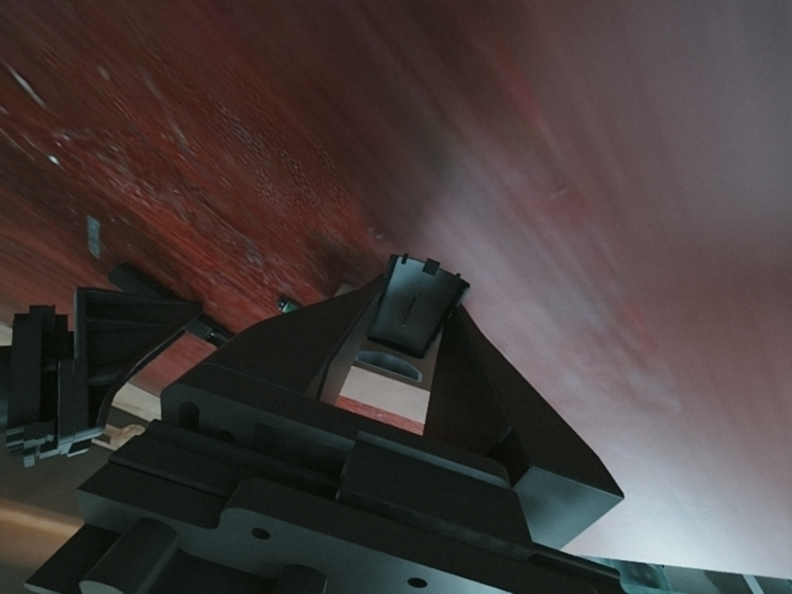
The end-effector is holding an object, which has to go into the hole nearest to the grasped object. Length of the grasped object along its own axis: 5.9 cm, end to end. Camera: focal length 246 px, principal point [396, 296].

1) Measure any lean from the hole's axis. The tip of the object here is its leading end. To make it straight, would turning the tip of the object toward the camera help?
No

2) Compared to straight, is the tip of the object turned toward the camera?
Yes

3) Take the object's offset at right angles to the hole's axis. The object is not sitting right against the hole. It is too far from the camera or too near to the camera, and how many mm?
Too far from the camera, by 2.0 mm.

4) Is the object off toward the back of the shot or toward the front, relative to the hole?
Toward the back

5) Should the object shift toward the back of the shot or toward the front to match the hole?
Toward the front

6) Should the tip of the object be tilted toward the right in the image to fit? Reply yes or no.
yes
